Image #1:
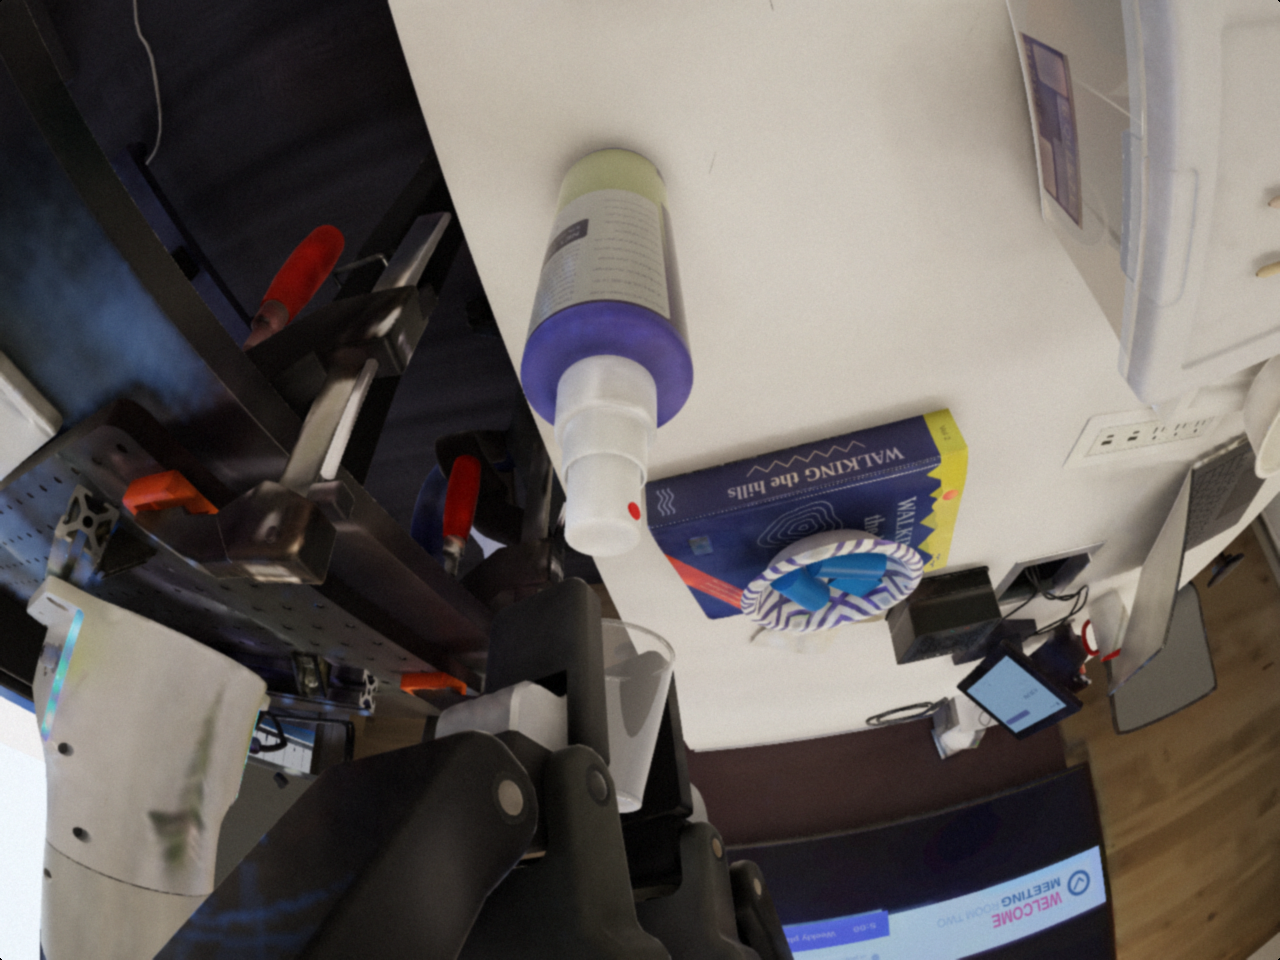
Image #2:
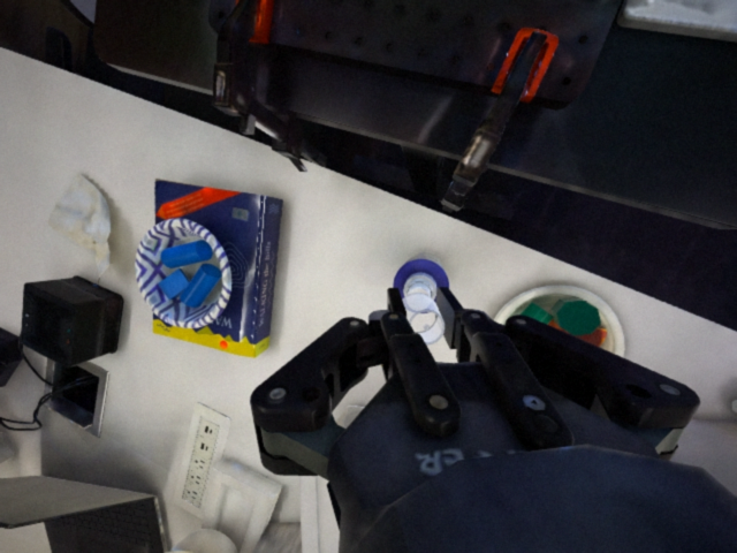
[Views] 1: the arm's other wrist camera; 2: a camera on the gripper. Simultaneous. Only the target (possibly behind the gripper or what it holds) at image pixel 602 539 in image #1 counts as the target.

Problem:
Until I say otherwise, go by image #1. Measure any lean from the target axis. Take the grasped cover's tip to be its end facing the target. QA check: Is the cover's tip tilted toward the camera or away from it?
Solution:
The tip is tilted 8° away from the camera.
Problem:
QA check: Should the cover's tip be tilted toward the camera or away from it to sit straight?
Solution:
The tip should be tilted 8° toward the camera.
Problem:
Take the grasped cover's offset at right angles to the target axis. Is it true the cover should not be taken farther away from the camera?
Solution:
No
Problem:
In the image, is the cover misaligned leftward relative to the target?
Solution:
No
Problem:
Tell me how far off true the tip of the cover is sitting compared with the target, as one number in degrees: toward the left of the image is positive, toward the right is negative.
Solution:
-8°
